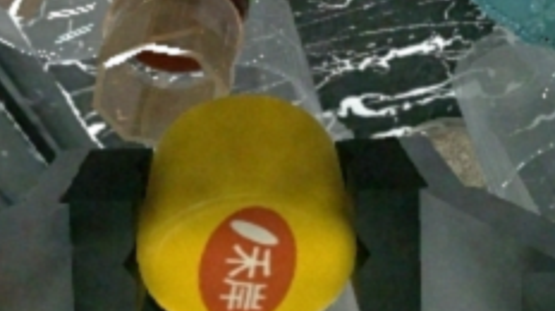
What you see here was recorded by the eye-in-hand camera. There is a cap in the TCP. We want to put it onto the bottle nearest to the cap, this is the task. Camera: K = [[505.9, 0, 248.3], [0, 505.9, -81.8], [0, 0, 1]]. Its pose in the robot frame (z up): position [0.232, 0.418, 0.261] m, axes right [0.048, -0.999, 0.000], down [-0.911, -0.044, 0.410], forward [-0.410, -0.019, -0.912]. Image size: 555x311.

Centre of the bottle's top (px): (160, 98)
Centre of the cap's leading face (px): (245, 169)
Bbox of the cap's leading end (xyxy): [152, 92, 337, 237]
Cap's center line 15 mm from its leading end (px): (247, 255)
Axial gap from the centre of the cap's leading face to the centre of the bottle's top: 10.9 mm
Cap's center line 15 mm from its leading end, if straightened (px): (244, 261)
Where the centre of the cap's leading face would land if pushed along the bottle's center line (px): (245, 119)
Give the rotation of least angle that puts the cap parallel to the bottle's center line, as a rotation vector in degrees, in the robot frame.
[-1, -5, 0]
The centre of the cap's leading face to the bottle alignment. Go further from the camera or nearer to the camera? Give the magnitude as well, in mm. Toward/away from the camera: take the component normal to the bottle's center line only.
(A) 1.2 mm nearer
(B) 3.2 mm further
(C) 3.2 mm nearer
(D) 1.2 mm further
C
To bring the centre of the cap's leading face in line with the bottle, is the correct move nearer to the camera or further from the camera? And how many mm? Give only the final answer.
Nearer, 3.2 mm
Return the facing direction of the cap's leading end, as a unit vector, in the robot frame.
[-0.08, 0.02, -1.00]
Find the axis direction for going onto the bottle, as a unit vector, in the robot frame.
[0.00, 0.00, -1.00]
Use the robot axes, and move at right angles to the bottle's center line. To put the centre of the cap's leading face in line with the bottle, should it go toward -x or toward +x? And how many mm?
+x, 4.3 mm
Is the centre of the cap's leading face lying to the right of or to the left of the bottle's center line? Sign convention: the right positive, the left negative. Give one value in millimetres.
16.2
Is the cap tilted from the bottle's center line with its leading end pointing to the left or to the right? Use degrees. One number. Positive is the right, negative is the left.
-0.7
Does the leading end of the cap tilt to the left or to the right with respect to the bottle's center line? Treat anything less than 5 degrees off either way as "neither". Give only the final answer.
neither
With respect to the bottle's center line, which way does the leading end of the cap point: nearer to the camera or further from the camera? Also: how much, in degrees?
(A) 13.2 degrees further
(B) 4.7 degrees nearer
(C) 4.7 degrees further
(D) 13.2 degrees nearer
C
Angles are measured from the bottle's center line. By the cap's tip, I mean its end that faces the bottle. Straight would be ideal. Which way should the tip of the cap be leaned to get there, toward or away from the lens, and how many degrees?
Toward the lens, 4.7°
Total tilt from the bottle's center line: 4.8 degrees
